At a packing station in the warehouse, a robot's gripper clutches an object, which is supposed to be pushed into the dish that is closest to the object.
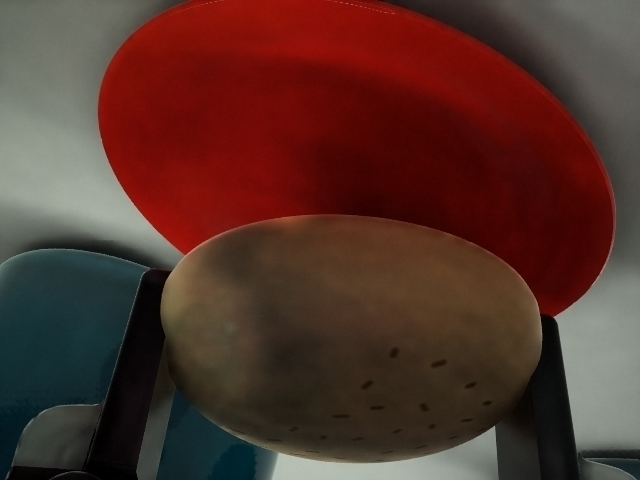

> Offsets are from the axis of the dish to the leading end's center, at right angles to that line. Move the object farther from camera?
No

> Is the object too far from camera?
Yes

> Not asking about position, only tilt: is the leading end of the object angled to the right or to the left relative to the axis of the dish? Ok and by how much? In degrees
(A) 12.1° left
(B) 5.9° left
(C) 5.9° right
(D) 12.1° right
A

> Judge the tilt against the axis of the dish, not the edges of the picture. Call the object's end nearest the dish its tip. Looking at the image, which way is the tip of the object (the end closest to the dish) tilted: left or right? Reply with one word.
left

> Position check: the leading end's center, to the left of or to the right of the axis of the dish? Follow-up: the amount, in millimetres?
8.9 mm right

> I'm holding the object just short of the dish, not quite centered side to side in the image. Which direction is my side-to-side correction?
Leftward.

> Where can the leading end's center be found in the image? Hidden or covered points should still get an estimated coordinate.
[350, 311]

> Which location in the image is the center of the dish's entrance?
[335, 205]

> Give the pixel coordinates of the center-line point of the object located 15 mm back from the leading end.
[346, 386]

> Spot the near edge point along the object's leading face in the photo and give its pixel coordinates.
[388, 209]

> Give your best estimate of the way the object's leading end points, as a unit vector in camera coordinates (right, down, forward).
[0.07, -0.83, 0.55]

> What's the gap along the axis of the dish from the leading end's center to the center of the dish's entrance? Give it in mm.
17.6 mm

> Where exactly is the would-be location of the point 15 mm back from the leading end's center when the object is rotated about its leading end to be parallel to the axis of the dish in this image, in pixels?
[328, 383]

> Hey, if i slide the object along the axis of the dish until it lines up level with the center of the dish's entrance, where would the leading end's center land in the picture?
[373, 235]
